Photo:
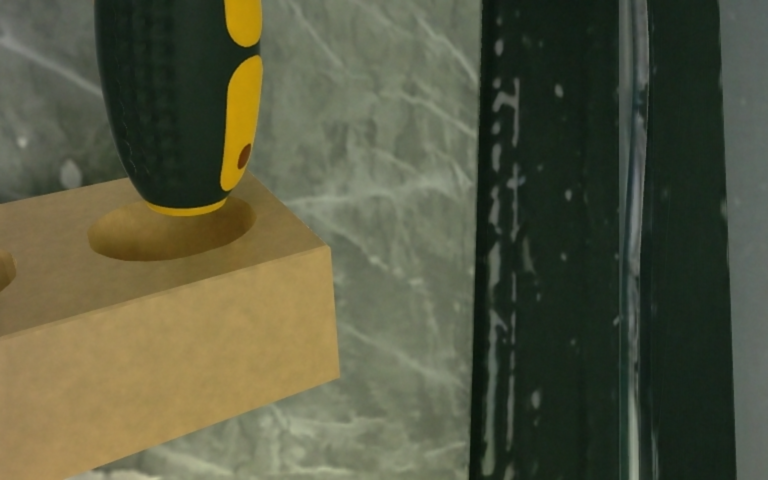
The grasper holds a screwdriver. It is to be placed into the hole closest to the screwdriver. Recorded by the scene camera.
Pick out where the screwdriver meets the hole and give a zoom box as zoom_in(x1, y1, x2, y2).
zoom_in(0, 0, 420, 420)
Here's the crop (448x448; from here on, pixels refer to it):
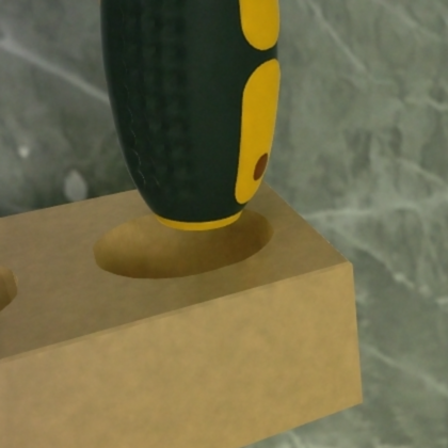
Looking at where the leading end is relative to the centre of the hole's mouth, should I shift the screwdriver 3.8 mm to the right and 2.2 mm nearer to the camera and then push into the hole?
Not yet. That move goes the wrong way. Tilt the screwdriver's rear end 6.6° to the left and 3.5° further from the camera, pivoting on its leading end. Shift the screwdriver 3.8 mm to the left and 2.2 mm nearer to the camera. Then slide it straight in.
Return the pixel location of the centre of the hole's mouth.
(184, 238)
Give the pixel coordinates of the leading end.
(199, 215)
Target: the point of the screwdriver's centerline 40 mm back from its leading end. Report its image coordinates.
(191, 22)
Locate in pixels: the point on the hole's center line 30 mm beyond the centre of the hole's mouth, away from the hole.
(158, 98)
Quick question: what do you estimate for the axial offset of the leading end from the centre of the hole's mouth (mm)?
3.9 mm
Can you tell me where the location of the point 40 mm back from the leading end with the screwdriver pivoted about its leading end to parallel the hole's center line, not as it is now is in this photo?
(165, 20)
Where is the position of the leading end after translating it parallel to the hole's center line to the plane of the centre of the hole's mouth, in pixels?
(202, 231)
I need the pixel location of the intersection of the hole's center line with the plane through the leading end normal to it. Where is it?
(181, 222)
